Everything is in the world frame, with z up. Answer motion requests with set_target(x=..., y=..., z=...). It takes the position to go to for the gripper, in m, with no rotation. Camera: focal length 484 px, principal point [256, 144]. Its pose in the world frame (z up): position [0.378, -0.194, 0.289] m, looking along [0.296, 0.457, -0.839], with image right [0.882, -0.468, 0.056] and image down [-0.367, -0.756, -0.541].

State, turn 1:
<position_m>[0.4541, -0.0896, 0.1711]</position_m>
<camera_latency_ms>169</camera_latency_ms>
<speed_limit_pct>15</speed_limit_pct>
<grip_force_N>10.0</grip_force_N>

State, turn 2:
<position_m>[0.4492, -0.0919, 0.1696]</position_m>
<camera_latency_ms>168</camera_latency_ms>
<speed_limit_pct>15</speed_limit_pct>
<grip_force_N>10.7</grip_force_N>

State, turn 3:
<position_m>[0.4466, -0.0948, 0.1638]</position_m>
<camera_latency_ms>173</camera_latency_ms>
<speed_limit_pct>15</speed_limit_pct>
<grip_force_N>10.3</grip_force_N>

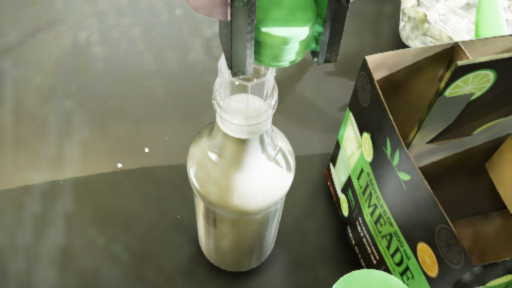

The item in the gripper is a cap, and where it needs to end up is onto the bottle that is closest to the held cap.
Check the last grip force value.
10.3 N

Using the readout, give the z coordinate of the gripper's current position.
0.1638

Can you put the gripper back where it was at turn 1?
set_target(x=0.4541, y=-0.0896, z=0.1711)

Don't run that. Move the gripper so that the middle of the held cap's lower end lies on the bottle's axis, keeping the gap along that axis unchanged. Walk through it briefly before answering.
Now at [0.4466, -0.0948, 0.1638]
Move by [-0.0116, -0.0024, 0.0000]
x: 0.4466 - 0.0116 = 0.4350
y: -0.0948 - 0.0024 = -0.0972
z: 0.1638 + 0.0000 = 0.1638
Answer: set_target(x=0.4350, y=-0.0972, z=0.1638)
